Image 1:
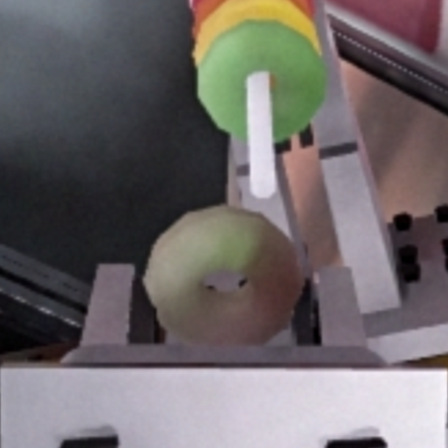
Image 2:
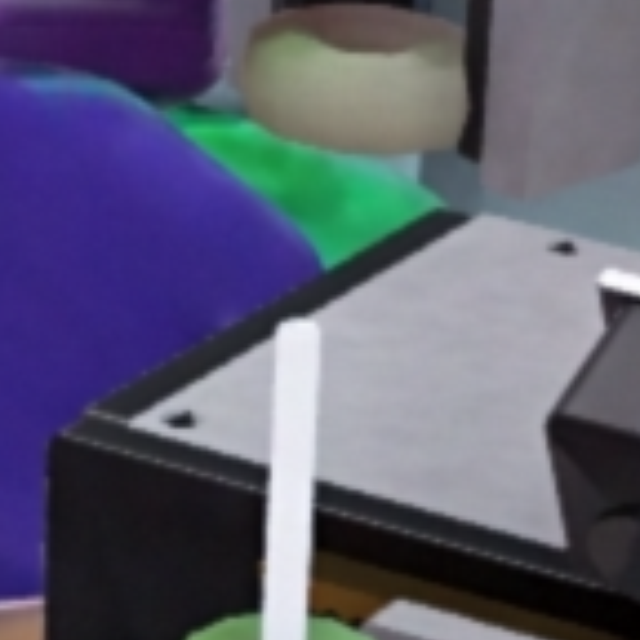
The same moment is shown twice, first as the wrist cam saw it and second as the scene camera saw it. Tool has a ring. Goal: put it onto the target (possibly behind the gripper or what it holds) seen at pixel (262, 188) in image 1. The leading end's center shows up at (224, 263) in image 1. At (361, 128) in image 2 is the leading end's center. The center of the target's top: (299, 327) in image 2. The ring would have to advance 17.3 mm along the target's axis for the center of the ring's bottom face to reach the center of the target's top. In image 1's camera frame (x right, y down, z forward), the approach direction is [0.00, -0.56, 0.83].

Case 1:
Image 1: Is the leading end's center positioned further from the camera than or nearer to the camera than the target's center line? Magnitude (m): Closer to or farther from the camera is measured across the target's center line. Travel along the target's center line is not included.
0.0003 m further

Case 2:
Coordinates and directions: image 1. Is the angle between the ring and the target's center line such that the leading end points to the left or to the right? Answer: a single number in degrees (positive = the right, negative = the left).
0

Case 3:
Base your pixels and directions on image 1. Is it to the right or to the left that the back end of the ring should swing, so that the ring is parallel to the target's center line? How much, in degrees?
0°

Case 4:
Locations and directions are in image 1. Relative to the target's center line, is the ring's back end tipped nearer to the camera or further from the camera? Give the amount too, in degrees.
0°
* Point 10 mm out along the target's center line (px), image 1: (263, 229)
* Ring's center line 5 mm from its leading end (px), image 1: (224, 286)
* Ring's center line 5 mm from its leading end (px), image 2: (365, 64)
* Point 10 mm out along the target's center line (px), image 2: (306, 204)
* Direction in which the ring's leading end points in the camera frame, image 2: [-0.11, 0.92, 0.38]
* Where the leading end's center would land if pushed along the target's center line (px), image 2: (347, 344)
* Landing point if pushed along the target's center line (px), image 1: (225, 190)

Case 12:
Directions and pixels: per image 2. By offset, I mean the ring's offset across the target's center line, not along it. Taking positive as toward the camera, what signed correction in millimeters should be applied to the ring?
-2.9 mm

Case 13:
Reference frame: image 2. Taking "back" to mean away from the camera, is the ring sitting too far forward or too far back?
too far forward
